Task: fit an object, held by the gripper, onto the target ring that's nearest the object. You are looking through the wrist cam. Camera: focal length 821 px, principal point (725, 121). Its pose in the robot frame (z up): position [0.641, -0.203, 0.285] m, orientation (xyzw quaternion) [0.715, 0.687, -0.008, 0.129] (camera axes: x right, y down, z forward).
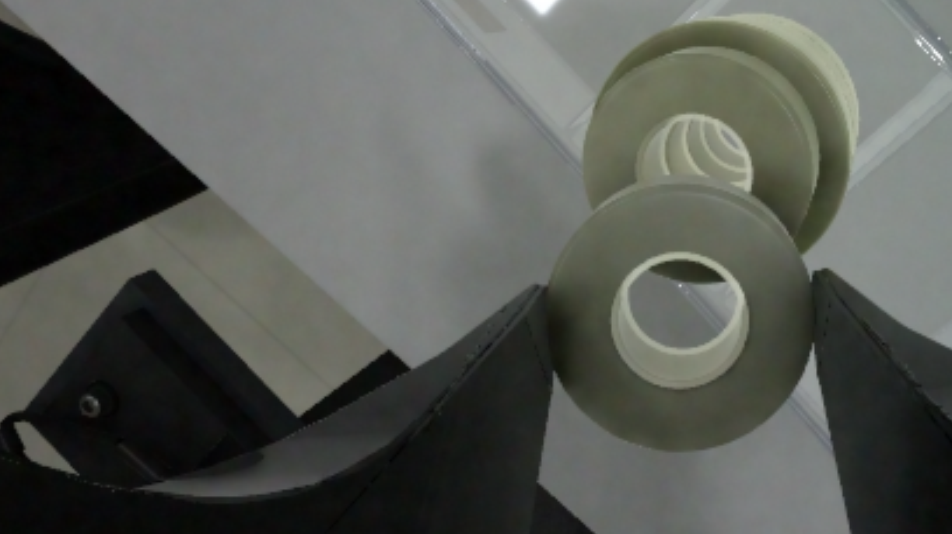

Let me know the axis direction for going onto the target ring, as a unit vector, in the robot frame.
[0.00, 0.00, -1.00]
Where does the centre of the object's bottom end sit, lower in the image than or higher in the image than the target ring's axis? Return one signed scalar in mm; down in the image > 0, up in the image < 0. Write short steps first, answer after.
Leading end at (682, 294), target ring at (693, 172)
Gap along the axis ≈ 7.6 mm
Pushed straight on, it lands at (691, 280)
Its miss has a component of 107.5 px down in the image
Scale that way ≈ 4.78 px/mm
Offset = 107.5 / 4.78 = 22.5 mm
Answer: 22.5
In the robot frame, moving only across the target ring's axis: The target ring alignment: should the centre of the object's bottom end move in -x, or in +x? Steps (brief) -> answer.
Move right ≈ 0.4 mm, along [0.06, 1.00, 0.00]
Move down in the image ≈ -22.5 mm, along [1.00, -0.06, 0.00]
x: 0.4 × 0.06 + -22.5 × 1.0 = -22.5 mm
Answer: -x
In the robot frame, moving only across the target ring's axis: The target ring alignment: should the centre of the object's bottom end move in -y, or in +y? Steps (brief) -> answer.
Move right ≈ 0.4 mm, along [0.06, 1.00, 0.00]
Move down in the image ≈ -22.5 mm, along [1.00, -0.06, 0.00]
y: 0.4 × 1.0 + -22.5 × -0.06 = 1.8 mm
Answer: +y
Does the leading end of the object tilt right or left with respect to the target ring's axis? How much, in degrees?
12 degrees left
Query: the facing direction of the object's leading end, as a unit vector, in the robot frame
[0.12, -0.22, -0.97]
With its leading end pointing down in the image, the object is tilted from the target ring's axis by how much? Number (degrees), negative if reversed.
8
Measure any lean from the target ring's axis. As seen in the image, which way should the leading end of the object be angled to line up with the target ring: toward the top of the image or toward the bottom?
top
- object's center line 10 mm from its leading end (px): (681, 308)
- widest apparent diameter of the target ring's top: 238 px
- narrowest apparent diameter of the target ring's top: 224 px
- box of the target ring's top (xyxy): [580, 54, 812, 286]
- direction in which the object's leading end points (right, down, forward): [-0.02, -0.04, 1.00]
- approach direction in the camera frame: [0.19, -0.17, 0.97]
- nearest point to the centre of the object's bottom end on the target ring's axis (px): (683, 182)
